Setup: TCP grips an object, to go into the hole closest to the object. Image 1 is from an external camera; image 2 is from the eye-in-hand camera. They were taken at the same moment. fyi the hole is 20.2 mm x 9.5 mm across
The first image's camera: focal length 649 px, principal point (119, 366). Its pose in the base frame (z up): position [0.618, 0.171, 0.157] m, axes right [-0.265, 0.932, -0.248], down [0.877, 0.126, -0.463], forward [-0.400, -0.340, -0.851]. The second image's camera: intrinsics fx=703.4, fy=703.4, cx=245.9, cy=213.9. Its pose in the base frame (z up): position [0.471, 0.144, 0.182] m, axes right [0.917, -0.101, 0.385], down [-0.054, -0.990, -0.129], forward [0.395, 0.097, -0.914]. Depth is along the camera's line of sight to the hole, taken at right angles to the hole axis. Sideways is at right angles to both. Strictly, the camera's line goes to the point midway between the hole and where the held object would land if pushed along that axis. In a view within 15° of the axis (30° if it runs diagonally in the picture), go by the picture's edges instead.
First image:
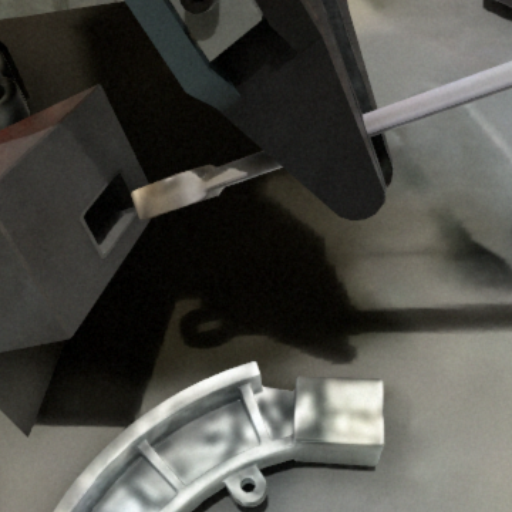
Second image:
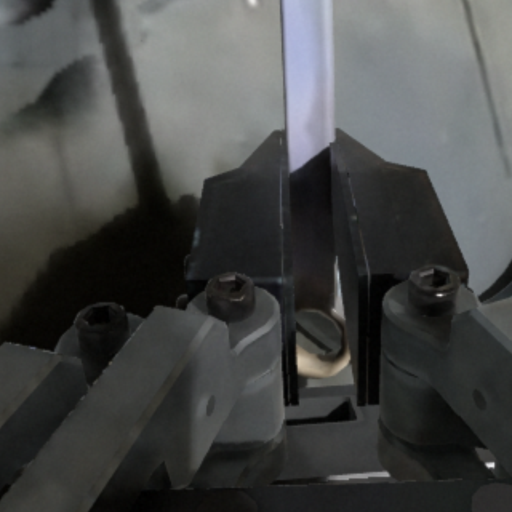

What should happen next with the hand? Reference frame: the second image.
Turn the object 21° counterclockwise, as seen from its tail end. Shift the object 2.5 mm left. Then guide it straight in.
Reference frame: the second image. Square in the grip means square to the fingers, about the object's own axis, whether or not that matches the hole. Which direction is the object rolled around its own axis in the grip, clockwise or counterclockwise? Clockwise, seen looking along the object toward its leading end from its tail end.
Clockwise
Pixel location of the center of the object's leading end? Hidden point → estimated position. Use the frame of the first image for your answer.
(141, 205)
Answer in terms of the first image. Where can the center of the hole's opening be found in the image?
(112, 212)
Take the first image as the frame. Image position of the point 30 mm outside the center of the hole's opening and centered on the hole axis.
(241, 170)
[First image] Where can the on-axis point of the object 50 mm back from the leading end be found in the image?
(400, 113)
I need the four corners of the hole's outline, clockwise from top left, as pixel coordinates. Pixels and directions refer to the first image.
(119, 170), (138, 208), (104, 256), (82, 216)
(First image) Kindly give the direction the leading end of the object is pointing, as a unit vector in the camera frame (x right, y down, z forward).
[-0.80, 0.14, 0.58]
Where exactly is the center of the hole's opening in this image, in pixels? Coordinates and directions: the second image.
(302, 411)
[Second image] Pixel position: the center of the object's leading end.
(314, 371)
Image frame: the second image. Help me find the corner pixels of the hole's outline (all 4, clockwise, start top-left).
(250, 403), (348, 395), (358, 420), (253, 428)
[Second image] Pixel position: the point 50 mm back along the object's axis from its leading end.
(308, 114)
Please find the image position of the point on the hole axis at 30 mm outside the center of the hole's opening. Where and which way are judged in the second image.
(297, 268)
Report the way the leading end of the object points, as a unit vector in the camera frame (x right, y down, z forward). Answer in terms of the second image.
[0.05, 0.96, 0.28]
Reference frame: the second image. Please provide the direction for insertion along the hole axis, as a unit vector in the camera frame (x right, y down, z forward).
[0.05, 0.96, 0.26]
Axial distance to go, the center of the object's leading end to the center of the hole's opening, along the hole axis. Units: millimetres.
8.7 mm
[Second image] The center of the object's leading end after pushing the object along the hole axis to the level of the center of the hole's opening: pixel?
(315, 411)
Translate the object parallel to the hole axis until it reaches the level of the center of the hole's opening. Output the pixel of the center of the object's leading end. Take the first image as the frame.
(106, 216)
